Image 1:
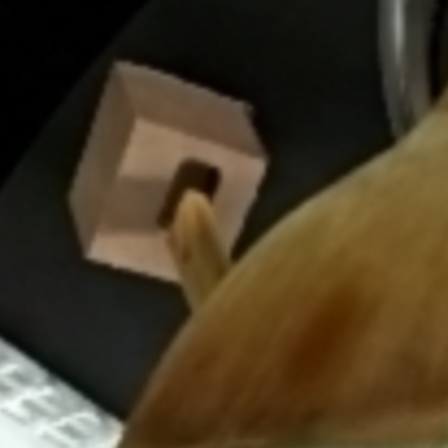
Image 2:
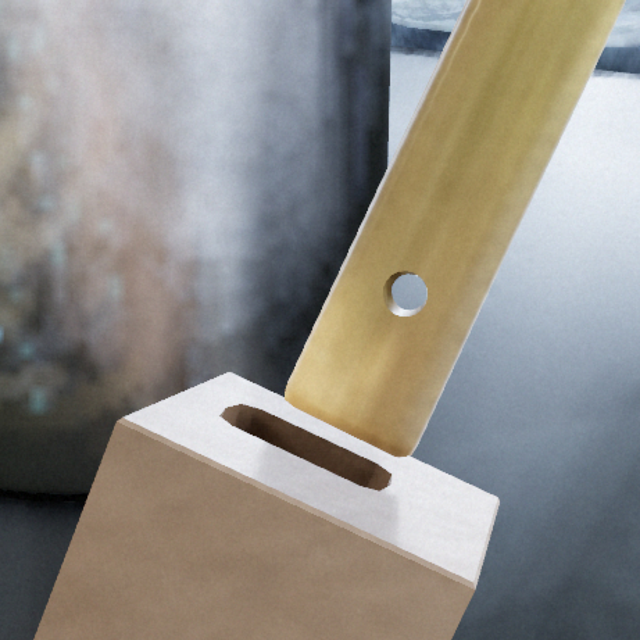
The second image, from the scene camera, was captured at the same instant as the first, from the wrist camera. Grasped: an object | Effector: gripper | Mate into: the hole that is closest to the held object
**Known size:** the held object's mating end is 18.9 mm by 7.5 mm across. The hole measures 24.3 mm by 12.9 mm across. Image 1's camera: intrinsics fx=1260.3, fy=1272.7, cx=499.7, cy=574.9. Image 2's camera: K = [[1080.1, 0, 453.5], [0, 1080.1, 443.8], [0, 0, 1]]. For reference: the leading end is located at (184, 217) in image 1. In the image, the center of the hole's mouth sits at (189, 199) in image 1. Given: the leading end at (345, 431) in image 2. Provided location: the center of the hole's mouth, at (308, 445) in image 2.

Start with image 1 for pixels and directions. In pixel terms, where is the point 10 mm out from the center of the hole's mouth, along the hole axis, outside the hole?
(196, 216)
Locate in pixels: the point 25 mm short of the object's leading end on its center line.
(202, 265)
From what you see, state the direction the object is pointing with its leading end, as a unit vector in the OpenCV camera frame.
[-0.35, -0.70, 0.62]
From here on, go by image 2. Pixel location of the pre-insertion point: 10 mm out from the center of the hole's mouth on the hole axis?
(337, 378)
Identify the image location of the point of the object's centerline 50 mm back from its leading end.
(512, 69)
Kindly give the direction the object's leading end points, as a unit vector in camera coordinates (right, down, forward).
[-0.43, 0.88, 0.22]
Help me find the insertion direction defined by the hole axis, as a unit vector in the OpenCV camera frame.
[-0.41, 0.88, 0.23]
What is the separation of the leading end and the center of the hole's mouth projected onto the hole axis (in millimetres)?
4.2 mm
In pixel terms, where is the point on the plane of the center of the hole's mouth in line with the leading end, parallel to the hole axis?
(332, 459)
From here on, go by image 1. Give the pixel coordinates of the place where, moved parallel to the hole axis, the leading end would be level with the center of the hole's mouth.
(181, 209)
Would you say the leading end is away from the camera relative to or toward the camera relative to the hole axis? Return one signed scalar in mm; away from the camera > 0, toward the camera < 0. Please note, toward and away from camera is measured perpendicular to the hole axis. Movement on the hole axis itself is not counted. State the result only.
2.4
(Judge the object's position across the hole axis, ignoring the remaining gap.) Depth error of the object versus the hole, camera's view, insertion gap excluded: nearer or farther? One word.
farther
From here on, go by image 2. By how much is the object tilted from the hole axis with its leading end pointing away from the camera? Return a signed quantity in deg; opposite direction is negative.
0
